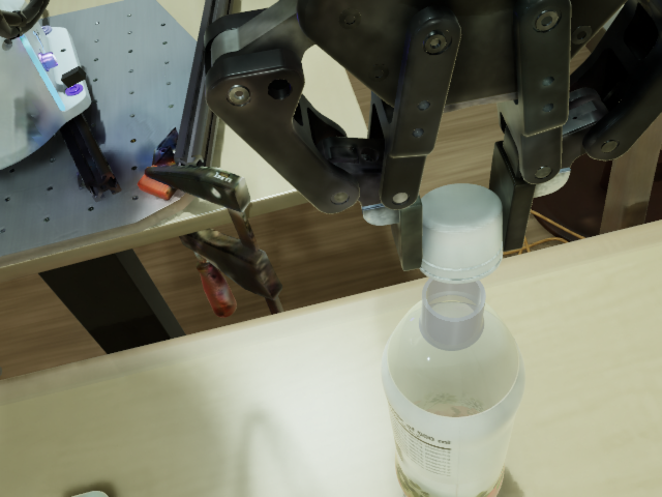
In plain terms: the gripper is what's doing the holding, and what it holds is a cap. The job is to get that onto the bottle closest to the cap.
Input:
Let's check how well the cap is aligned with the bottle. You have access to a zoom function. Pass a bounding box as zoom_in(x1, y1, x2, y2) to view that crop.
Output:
zoom_in(400, 110, 620, 330)
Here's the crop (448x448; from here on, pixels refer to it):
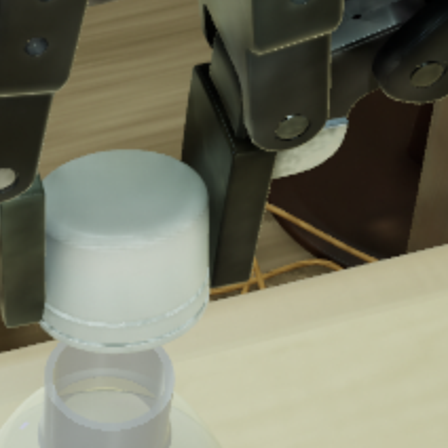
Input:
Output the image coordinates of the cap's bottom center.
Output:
(119, 298)
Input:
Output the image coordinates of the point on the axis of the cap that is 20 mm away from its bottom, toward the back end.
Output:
(114, 207)
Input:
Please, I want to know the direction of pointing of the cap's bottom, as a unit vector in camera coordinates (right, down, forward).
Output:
[0.16, 0.79, 0.60]
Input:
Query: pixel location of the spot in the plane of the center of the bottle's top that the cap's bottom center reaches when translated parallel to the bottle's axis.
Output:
(116, 367)
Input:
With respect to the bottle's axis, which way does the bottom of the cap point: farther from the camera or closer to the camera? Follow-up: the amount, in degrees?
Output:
Closer, 14°
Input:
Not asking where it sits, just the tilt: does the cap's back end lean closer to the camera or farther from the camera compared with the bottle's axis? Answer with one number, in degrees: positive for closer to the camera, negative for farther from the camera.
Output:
-14
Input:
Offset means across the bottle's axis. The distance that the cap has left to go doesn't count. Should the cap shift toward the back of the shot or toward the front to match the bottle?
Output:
Toward the front
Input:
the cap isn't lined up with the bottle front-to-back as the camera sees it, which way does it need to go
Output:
forward, toward the camera
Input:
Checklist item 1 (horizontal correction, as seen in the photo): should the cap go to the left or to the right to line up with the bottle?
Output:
Left
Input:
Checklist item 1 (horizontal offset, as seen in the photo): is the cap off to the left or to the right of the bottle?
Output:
Right
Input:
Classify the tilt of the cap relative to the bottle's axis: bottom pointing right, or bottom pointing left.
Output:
Right
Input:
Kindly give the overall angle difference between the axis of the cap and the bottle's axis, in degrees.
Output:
14°
